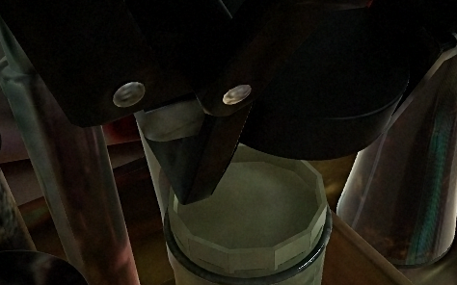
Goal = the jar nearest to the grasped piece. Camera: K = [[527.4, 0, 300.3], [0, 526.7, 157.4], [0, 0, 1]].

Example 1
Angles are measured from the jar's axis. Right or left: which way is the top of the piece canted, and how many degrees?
Right, 11 degrees

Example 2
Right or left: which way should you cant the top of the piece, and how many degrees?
Left, 11 degrees

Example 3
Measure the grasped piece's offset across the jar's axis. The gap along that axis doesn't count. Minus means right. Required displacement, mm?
9.9 mm

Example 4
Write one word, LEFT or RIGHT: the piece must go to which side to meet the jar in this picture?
LEFT

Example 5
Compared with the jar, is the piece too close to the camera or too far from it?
Too close

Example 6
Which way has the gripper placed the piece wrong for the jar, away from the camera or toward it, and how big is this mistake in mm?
Toward the camera, 0.7 mm.

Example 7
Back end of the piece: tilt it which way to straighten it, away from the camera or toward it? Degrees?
Away from the camera, 8°

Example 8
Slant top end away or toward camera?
away
